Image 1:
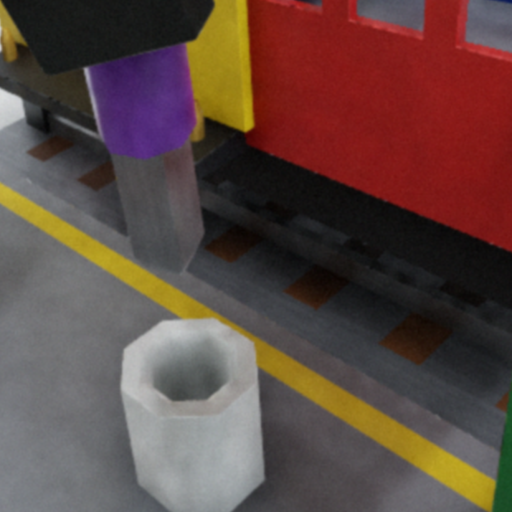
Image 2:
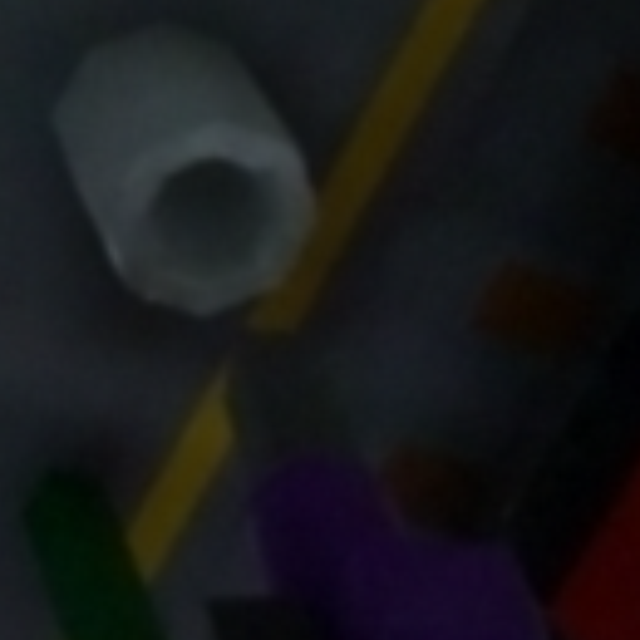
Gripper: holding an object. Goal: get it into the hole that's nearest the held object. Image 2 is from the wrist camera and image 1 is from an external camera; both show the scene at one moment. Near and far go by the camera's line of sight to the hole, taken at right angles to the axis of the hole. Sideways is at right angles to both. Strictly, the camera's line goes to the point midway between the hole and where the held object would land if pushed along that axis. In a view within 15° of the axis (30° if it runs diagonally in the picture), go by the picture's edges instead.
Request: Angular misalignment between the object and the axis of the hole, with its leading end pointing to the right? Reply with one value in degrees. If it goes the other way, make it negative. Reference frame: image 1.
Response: 2
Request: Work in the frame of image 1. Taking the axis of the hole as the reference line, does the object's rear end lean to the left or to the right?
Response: left
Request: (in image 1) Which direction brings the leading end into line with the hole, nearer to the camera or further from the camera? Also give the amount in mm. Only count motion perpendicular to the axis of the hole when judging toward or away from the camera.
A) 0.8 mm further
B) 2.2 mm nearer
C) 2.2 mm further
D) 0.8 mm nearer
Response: C
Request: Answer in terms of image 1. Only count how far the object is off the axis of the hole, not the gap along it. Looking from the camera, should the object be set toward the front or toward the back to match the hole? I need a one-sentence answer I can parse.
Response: It should be set toward the back.
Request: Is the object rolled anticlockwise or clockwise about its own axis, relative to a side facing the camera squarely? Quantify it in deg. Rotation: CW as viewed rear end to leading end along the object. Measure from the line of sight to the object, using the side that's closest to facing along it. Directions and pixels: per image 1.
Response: clockwise, 32°
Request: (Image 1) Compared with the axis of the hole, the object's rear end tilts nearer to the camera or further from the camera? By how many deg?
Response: nearer, 7°
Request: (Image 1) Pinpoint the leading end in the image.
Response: x=171, y=258
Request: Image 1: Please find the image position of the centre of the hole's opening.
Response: x=188, y=364
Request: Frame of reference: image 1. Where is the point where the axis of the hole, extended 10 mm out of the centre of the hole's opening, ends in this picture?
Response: x=182, y=318
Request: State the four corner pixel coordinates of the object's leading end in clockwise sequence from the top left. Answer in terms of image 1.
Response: x=160, y=238, x=202, y=248, x=183, y=280, x=141, y=269
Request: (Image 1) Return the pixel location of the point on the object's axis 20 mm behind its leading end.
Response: x=152, y=153
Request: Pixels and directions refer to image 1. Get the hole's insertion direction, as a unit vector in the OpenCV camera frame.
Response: [0.13, 0.84, 0.53]
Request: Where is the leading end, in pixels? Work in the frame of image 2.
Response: x=263, y=352
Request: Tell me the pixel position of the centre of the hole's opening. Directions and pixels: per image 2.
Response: x=213, y=220
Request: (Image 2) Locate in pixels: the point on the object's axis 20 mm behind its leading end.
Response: x=307, y=482
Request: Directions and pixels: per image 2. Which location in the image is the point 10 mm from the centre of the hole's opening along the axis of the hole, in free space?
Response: x=241, y=270
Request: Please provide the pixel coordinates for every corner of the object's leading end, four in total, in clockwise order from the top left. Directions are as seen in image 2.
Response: x=233, y=319, x=303, y=324, x=293, y=384, x=223, y=380
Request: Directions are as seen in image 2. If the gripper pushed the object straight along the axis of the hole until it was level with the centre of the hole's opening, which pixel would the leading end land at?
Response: x=192, y=225
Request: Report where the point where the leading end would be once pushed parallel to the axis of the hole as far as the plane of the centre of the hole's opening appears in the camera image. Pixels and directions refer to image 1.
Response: x=186, y=374
